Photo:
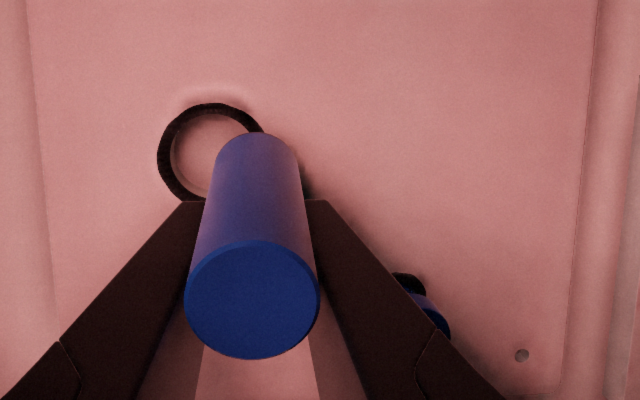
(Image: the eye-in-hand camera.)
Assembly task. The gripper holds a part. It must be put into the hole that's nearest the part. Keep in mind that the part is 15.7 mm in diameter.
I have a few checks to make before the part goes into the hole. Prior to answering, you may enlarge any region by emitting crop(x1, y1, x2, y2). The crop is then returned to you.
crop(110, 10, 420, 320)
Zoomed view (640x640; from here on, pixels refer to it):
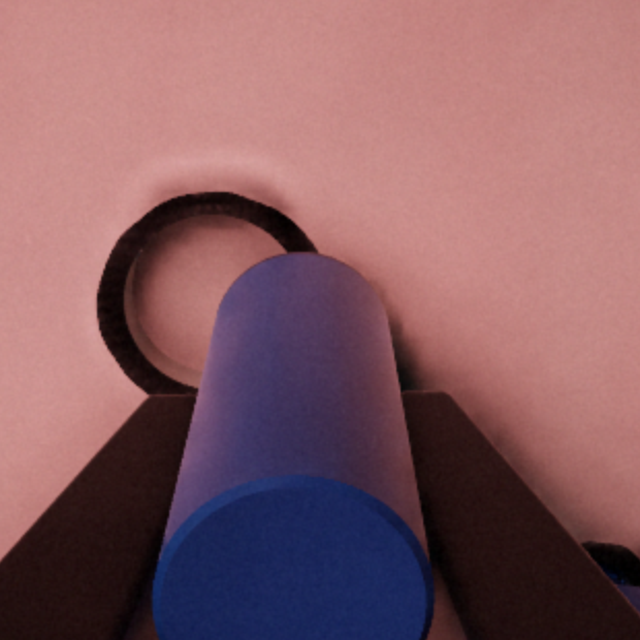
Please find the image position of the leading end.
(302, 334)
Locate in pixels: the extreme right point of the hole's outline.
(305, 302)
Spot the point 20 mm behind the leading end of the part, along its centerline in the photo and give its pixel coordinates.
(299, 415)
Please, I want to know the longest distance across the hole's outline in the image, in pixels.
182
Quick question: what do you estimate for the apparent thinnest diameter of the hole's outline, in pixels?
175
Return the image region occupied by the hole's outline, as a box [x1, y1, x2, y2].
[123, 215, 304, 391]
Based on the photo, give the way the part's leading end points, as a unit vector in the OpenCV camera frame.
[-0.08, -0.35, 0.93]
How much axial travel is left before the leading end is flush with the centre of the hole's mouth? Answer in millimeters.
Hard to tell when looking along the axis: probably 4 to 18 mm. A look from the side would settle it.
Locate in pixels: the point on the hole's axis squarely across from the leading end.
(210, 319)
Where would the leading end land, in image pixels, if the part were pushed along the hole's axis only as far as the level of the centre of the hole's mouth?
(301, 318)
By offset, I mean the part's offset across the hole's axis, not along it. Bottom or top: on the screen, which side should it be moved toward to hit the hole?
top
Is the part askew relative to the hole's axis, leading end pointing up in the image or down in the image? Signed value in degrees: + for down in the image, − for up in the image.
-7.0
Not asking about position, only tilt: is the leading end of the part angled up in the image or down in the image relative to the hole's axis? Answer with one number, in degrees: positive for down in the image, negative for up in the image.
-7.0
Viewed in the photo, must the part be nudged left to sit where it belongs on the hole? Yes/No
Yes
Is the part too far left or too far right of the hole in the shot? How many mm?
Right, 8.2 mm
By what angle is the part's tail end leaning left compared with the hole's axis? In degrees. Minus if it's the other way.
1.5
